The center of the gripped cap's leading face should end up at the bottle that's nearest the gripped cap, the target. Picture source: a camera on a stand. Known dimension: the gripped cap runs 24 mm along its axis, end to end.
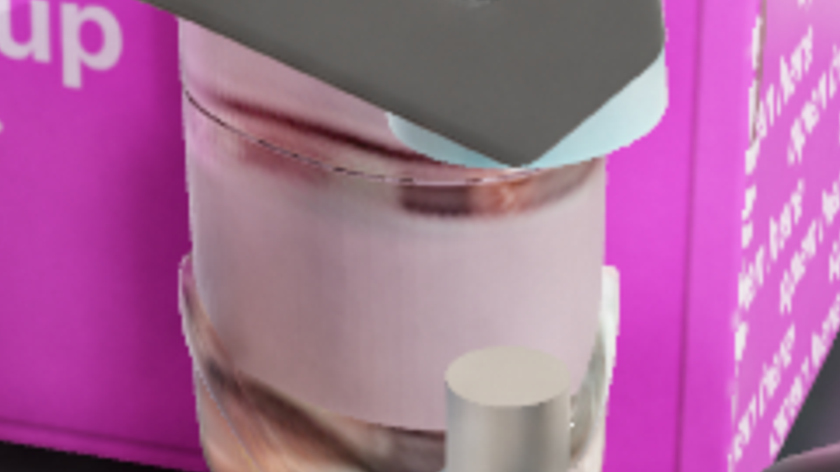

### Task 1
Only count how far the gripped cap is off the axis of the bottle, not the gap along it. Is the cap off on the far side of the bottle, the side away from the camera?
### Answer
No

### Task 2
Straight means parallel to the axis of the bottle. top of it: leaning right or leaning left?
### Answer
left

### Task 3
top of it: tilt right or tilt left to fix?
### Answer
right

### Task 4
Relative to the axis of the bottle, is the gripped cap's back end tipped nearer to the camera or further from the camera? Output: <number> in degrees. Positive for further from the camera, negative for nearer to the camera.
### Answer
-1
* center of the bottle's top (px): (508, 375)
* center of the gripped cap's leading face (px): (526, 105)
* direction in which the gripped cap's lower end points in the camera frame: [0.07, 0.84, 0.54]
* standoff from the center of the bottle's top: 24.2 mm
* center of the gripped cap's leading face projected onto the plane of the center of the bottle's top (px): (525, 383)
